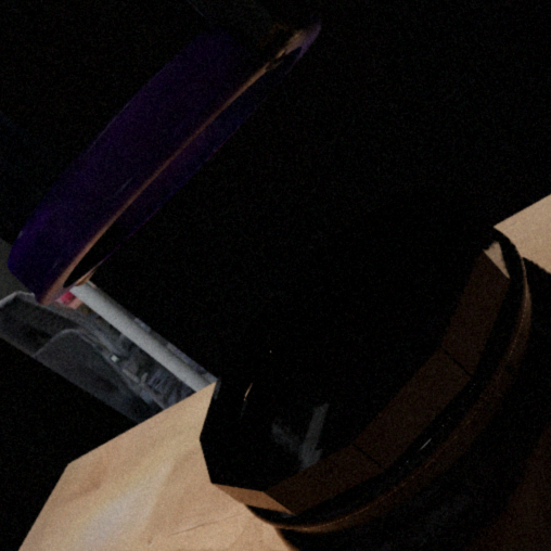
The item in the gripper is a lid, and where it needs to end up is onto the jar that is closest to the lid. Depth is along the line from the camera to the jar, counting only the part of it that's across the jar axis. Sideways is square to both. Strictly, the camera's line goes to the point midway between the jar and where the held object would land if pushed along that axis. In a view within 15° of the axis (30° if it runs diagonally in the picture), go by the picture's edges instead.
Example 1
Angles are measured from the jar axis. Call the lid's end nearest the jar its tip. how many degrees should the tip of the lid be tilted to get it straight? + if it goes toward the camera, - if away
-9°
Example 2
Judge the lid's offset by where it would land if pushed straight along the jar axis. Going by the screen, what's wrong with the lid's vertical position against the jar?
It's high
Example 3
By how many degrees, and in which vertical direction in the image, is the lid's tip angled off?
4° down
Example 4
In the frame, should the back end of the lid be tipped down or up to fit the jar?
down
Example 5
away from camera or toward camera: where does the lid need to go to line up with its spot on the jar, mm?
toward camera, 20.7 mm
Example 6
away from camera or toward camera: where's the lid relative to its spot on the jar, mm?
away from camera, 20.7 mm
